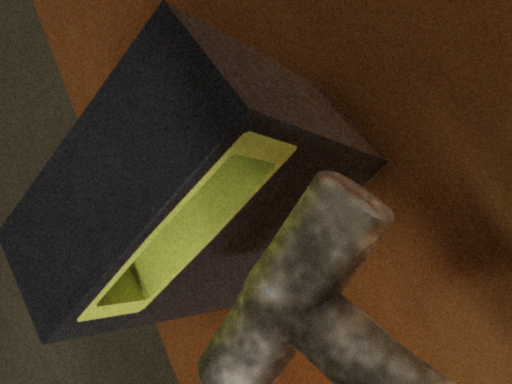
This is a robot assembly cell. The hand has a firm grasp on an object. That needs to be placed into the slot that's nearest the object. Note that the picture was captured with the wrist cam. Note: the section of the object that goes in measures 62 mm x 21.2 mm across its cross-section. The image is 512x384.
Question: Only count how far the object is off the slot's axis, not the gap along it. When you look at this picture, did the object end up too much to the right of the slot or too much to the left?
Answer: right

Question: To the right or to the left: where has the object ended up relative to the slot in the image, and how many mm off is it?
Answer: To the right, 12.5 mm

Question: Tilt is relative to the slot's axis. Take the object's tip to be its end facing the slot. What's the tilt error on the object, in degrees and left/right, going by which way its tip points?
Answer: 14° left

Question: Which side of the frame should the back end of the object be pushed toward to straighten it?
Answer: Left

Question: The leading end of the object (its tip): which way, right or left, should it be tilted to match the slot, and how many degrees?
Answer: Right, 14°

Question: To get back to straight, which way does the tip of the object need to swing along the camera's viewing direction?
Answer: Toward the camera

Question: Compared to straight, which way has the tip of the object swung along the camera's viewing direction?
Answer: Away from the camera

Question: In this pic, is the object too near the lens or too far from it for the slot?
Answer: Too near
